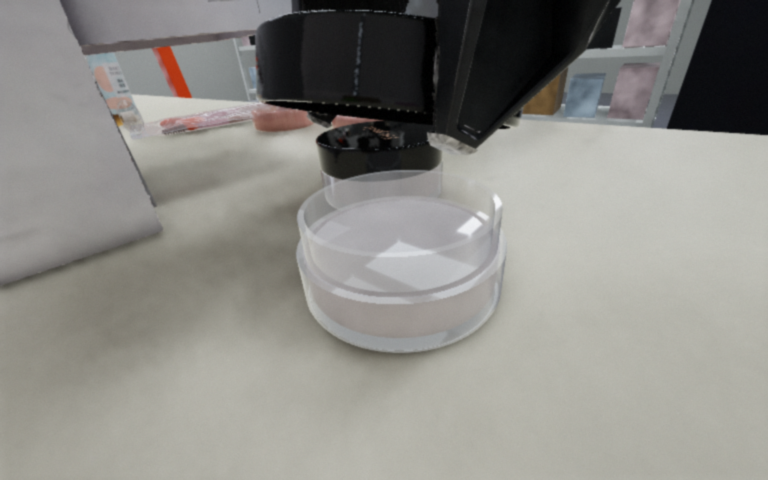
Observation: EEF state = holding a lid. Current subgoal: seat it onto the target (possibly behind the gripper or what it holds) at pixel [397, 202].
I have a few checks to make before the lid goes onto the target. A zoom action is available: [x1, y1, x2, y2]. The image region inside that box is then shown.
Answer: [130, 0, 580, 450]
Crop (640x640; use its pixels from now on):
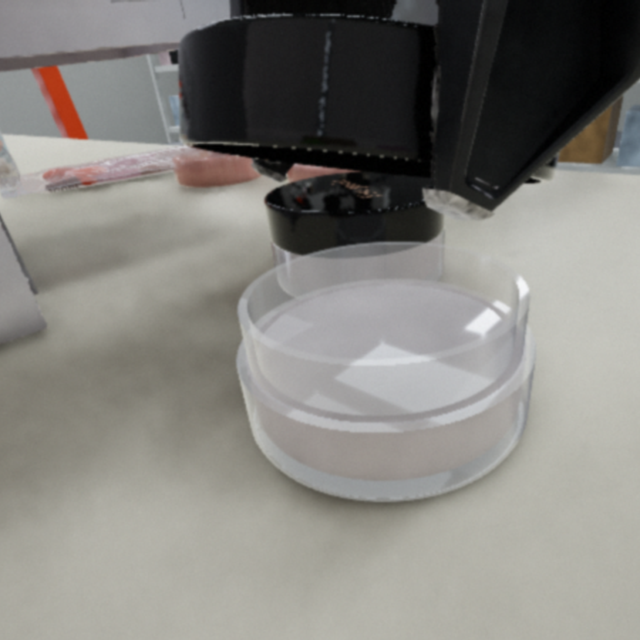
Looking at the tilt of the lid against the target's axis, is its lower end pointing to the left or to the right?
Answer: left
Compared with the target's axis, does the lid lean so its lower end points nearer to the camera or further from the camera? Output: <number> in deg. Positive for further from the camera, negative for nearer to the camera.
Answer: -12
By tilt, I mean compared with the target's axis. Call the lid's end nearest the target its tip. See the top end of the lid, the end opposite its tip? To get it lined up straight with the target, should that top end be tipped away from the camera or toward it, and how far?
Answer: Toward the camera, 12 degrees.
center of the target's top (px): [380, 287]
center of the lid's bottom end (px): [367, 166]
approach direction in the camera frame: [0.07, 0.86, 0.50]
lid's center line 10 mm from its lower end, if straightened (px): [363, 90]
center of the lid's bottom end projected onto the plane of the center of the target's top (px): [374, 288]
